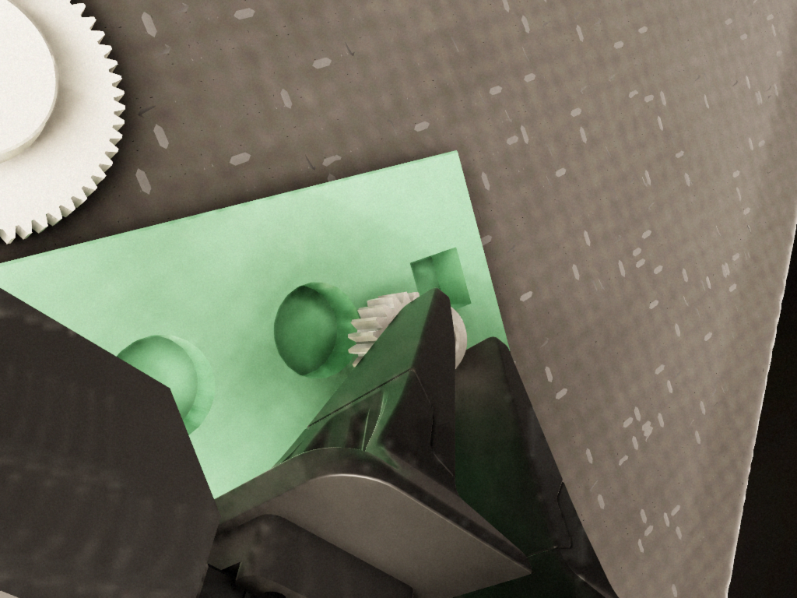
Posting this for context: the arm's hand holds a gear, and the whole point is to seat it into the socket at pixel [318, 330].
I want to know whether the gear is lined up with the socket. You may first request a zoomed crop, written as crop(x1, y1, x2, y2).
crop(170, 190, 450, 470)
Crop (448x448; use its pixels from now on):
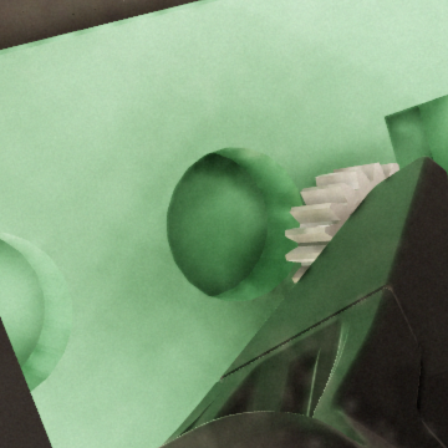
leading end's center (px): x=348, y=243
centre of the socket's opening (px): x=238, y=224
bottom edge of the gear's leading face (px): x=349, y=319
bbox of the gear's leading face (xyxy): [285, 169, 406, 318]
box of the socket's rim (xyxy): [166, 147, 304, 301]
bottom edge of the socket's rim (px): x=237, y=301
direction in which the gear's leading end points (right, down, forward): [-0.59, 0.09, 0.80]
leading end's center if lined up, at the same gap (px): x=267, y=223
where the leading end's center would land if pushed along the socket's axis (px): x=317, y=242

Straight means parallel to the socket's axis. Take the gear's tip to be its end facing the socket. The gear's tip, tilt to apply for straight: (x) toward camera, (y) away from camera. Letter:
y

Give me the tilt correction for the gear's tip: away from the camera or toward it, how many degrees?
Away from the camera, 3.1°

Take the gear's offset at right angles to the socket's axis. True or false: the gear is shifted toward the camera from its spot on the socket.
False

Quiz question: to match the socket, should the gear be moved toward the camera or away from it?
Toward it
